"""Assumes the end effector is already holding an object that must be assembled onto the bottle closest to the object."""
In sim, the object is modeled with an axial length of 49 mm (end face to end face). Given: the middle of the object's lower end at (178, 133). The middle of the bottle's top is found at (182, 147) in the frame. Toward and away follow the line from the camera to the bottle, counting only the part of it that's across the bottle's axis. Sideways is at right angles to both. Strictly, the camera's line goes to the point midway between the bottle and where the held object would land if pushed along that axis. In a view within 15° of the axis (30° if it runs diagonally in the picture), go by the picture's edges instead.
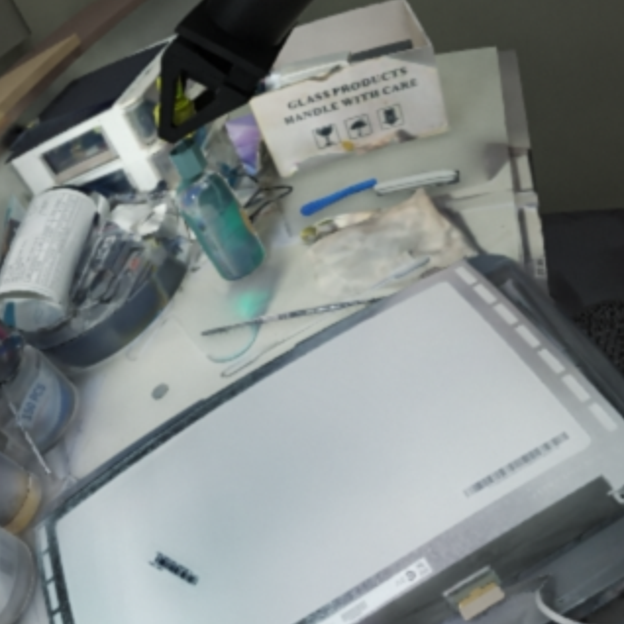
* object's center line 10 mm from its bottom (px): (176, 122)
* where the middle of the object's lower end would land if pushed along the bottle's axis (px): (184, 143)
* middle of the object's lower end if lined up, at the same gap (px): (176, 136)
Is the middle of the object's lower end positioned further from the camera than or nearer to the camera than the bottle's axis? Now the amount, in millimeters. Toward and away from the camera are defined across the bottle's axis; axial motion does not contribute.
Hard to tell from this view: somewhere between 6.0 mm nearer and 14.0 mm further. I'd look again from closer, or from another side.
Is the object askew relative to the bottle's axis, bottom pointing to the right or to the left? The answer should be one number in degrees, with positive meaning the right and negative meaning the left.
-13
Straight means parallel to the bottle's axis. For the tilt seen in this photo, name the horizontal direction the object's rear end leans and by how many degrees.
Right, 13°
